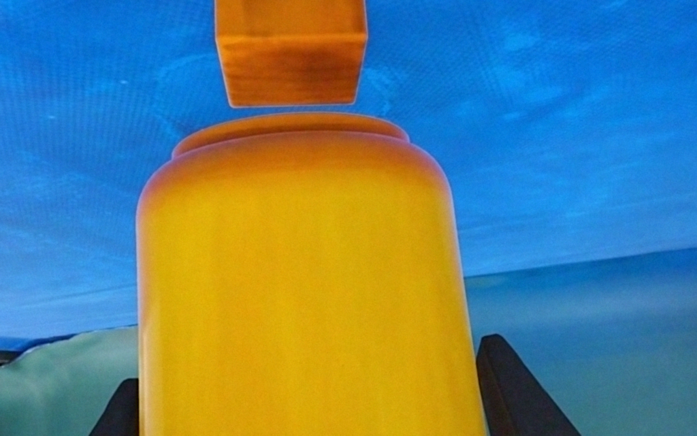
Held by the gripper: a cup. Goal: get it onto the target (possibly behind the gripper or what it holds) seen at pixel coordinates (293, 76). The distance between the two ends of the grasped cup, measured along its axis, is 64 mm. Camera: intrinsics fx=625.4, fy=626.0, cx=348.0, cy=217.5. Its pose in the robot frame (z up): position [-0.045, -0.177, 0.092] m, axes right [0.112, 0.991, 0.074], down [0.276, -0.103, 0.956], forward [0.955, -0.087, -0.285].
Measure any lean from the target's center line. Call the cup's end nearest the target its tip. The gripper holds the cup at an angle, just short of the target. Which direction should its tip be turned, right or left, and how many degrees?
Right, 2 degrees
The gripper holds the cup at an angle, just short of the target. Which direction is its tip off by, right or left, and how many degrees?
Left, 2 degrees
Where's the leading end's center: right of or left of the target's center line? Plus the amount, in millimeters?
Left, 0.8 mm
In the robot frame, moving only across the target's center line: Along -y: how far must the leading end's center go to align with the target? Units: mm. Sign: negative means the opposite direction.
+0.6
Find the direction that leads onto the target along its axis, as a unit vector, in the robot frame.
[0.00, 0.00, -1.00]
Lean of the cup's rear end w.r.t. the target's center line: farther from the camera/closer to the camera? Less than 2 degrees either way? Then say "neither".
Farther
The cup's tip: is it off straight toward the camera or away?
Toward, by 7°.
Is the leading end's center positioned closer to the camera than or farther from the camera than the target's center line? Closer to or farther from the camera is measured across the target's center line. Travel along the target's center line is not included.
Closer
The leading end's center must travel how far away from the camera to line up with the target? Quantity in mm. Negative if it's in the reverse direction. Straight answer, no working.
+7.8
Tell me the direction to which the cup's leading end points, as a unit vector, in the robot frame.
[-0.13, 0.00, -0.99]
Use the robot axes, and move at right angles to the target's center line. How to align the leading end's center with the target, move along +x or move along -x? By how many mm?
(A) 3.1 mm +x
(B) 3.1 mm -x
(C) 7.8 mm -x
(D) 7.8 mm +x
D
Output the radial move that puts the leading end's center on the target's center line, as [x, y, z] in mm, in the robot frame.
[7.8, -0.6, 0.0]
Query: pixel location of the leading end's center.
(292, 150)
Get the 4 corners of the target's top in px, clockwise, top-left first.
(213, 39), (370, 36), (356, 106), (229, 109)
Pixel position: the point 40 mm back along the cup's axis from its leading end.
(312, 402)
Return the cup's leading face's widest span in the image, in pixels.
237 px
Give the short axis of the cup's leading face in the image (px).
66 px
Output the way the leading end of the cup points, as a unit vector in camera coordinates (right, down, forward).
[-0.09, -0.98, 0.16]
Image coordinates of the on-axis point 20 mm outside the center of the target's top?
(298, 178)
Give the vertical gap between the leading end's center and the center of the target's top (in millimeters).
18.0 mm
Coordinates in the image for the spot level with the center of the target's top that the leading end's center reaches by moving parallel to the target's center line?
(287, 53)
